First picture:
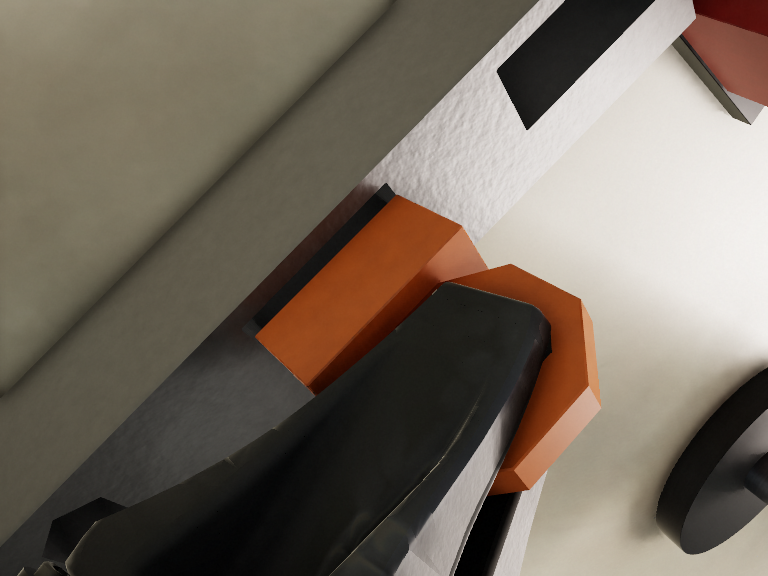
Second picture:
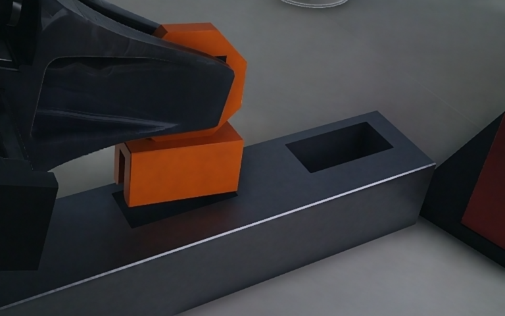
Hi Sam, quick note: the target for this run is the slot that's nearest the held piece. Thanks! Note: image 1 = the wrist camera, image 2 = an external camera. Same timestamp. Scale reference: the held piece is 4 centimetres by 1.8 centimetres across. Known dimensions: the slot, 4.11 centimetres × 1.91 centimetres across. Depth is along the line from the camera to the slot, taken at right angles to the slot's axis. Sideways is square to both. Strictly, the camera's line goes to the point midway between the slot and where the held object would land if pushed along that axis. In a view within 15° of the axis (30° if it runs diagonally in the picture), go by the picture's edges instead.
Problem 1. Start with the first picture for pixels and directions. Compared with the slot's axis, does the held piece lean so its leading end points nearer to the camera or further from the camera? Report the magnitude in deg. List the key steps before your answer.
If it were straight, the held piece would be seen about 46° from end-on
It's seen about 40° from end-on
Its back end leans 46 - 40 = 6° nearer to the camera, so its leading end points further from the camera
So: further, 6 deg
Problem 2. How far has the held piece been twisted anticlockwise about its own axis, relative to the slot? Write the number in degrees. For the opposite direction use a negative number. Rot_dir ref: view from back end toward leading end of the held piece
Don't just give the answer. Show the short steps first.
Across its leading end, its midline runs from (279, 361) to (416, 222)
Matched to the slot, that would run from (285, 366) to (412, 217)
So it's rolled about 5° clockwise
So: -5
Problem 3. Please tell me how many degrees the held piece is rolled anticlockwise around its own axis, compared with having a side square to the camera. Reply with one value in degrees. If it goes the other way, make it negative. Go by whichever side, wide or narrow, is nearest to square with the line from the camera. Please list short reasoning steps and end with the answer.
Across its leading end, its midline runs from (279, 361) to (416, 222)
Square to the camera, that would run from (292, 371) to (405, 210)
So it's rolled about 12° clockwise
So: -12
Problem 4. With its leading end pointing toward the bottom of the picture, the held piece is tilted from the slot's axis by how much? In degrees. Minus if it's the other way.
6
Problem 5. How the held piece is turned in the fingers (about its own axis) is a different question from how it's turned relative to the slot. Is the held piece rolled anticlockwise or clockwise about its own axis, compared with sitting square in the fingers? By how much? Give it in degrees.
0 deg
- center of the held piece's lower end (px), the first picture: (349, 290)
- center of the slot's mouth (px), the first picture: (338, 279)
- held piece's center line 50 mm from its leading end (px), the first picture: (517, 408)
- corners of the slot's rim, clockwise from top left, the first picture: (386, 182), (426, 233), (293, 369), (240, 329)
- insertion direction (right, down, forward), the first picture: [-0.54, -0.50, 0.67]
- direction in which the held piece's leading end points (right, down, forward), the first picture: [-0.55, -0.36, 0.75]
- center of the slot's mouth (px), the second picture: (175, 194)
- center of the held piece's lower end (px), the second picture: (175, 185)
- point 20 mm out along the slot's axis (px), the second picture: (177, 151)
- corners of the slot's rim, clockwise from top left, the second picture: (111, 193), (214, 164), (238, 195), (131, 228)
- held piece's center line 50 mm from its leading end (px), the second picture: (187, 54)
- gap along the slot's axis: 4.6 mm
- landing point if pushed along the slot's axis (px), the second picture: (175, 194)
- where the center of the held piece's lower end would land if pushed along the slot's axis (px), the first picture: (338, 279)
